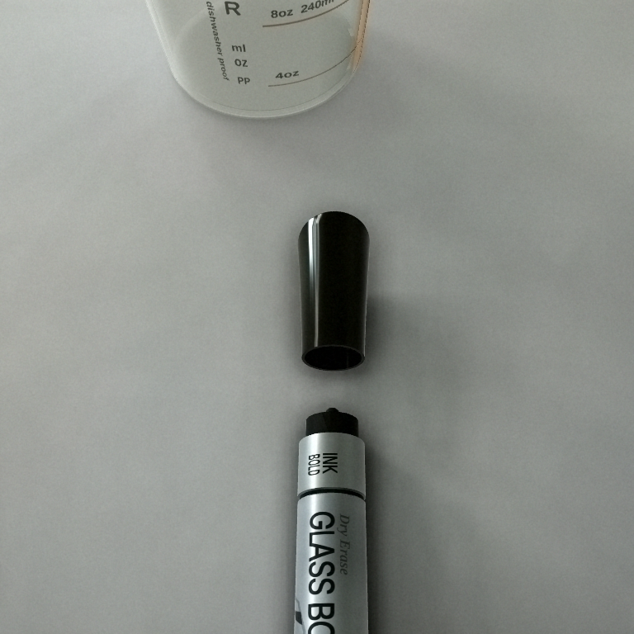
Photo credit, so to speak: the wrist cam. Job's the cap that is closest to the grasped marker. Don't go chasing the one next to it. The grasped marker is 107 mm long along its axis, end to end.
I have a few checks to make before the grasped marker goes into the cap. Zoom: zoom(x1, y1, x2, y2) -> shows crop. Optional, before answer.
zoom(130, 260, 470, 600)
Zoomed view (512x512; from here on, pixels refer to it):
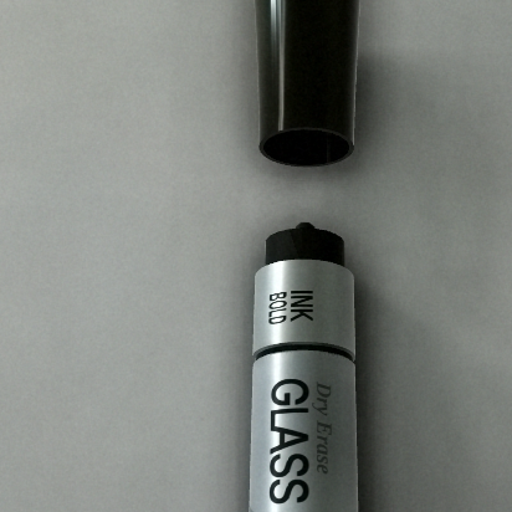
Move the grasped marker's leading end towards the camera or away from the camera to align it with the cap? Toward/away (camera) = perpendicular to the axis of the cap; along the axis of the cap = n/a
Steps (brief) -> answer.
Leading end at (304, 222), cap at (306, 148)
Gap along the axis ≈ 11.6 mm
Pushed straight in, it lands at (305, 159)
Its miss has a component of 11.3 px away from the camera
Scale that way ≈ 2.37 px/mm
Offset = 11.3 / 2.37 = 4.8 mm
Final answer: towards
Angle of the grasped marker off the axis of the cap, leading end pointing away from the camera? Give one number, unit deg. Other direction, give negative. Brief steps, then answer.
If it were straight, the grasped marker would be seen about 70° from end-on
It's seen about 66° from end-on
Its tail end leans 70 - 66 = 4° towards the camera, so its leading end points away from the camera
Final answer: 4
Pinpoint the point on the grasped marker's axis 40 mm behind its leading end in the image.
(304, 471)
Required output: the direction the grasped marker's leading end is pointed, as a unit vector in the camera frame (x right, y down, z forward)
[0.01, -0.86, 0.52]
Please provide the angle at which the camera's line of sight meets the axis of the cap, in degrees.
66 degrees
